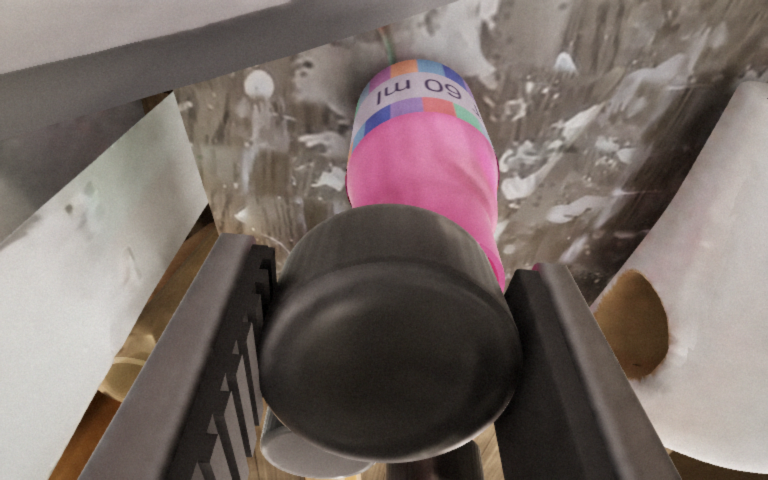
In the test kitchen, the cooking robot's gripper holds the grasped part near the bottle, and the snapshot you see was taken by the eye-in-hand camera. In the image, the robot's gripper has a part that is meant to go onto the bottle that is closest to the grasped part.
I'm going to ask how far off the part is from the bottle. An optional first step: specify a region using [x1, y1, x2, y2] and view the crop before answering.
[170, 100, 550, 480]
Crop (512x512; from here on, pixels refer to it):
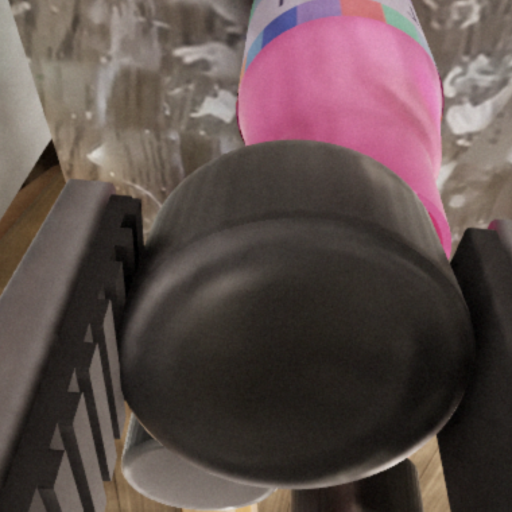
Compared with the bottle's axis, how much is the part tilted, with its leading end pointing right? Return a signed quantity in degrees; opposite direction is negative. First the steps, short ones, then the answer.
Leading end at [292, 272]
10 mm back along its center line: [294, 327]
If it were straight, that would be at [291, 340]
The difference has a component of 3.8 px right
At about 9.22 px/mm, that's 3.8 / 9.22 = 0.4 mm
Its rear end leans asin(0.4 / 10) = 2° that way, so its leading end points left
Final answer: -2
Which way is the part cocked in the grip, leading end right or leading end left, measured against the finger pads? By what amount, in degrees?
0 degrees
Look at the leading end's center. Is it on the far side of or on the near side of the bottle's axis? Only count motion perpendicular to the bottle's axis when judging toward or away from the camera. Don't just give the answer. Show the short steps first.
Leading end at [292, 272], bottle at [353, 254]
Gap along the axis ≈ 10.6 mm
Pushed straight on, it lands at [293, 214]
Its miss has a component of 42.4 px to the near side
Scale that way ≈ 5.11 px/mm
Offset = 42.4 / 5.11 = 8.3 mm
Final answer: near side
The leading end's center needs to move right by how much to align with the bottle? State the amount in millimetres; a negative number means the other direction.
8.2
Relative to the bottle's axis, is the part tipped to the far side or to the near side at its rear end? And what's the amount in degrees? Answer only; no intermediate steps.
near side, 12 degrees
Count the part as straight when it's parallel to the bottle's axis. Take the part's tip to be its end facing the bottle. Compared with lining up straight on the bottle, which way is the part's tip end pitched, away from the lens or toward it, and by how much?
Away from the lens, 12°
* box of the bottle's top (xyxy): [255, 177, 451, 315]
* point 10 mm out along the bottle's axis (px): [358, 308]
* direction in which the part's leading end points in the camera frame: [-0.01, -0.46, 0.89]
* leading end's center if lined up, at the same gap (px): [359, 312]
